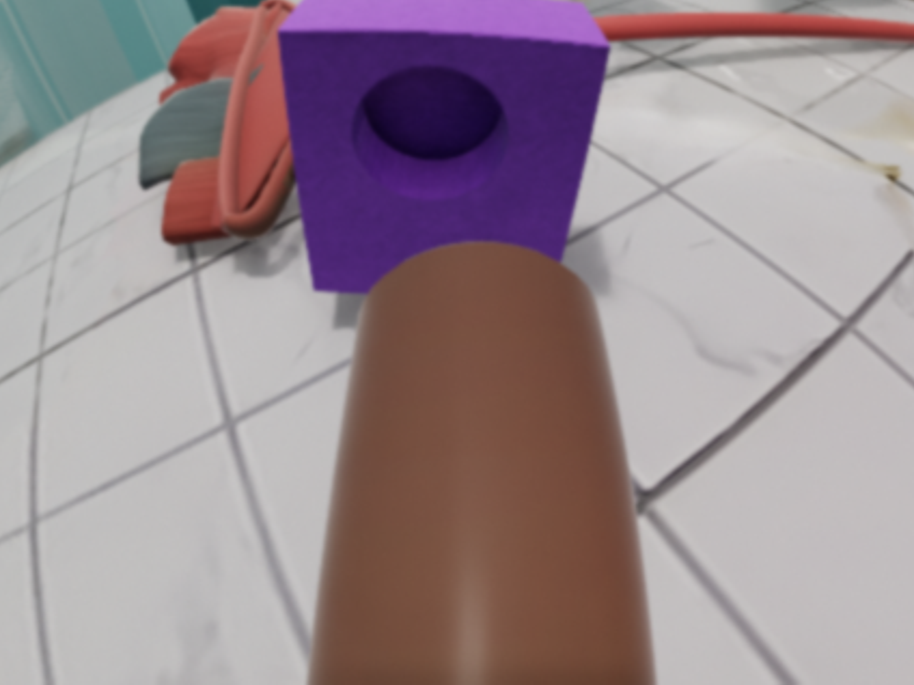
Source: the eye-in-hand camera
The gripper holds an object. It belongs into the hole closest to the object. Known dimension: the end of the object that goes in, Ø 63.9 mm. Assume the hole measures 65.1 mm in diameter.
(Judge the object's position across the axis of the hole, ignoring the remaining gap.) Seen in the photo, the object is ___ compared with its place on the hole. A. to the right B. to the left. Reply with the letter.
A
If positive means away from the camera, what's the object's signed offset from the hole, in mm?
-4.9 mm
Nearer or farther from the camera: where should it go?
farther
